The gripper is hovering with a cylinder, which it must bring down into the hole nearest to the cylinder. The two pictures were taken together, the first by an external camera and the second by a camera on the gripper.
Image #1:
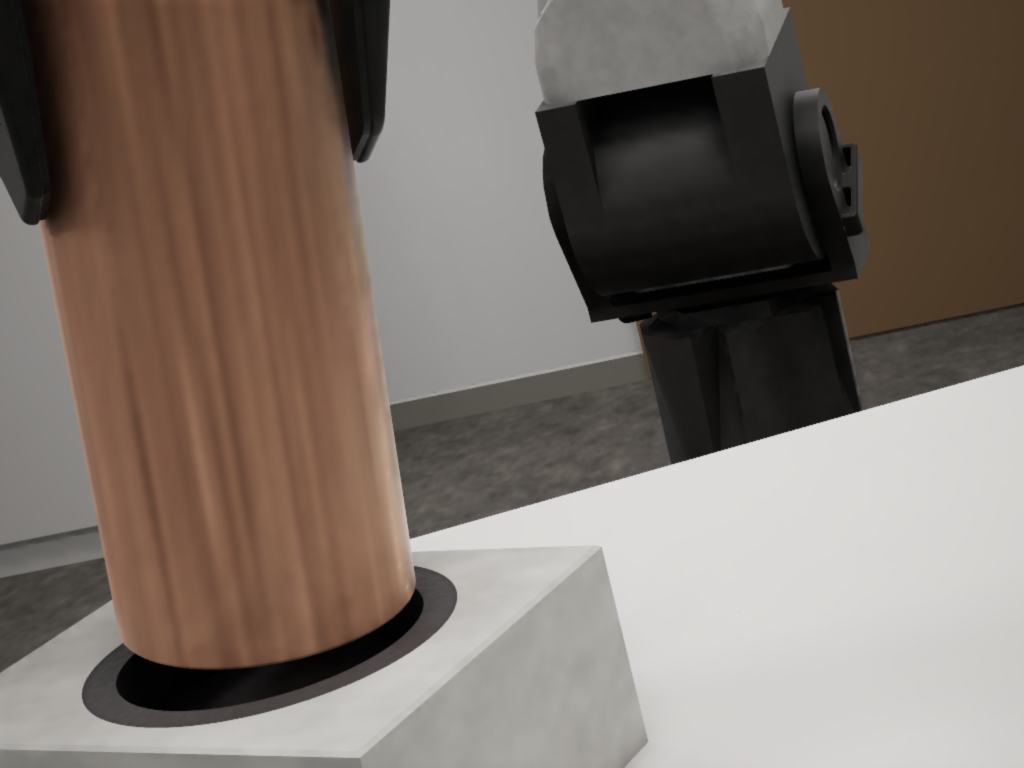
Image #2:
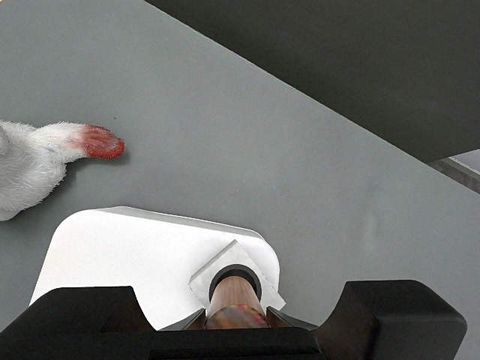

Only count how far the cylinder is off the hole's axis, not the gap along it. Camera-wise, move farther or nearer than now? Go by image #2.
Nearer
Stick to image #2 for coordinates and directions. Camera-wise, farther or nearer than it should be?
Farther
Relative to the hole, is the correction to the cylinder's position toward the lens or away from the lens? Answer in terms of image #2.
Toward the lens
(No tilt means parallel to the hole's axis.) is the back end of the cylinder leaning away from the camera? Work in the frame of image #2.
no
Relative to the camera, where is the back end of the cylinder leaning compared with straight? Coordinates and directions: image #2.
Toward the camera
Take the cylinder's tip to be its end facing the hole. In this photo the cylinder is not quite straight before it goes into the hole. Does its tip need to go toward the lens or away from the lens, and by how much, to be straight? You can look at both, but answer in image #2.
Toward the lens, 6.5°
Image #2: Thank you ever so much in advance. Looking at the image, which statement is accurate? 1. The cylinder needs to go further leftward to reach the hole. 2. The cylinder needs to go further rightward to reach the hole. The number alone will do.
2
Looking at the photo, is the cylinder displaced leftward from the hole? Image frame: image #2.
Yes
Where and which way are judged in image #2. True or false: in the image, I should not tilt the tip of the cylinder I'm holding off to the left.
False
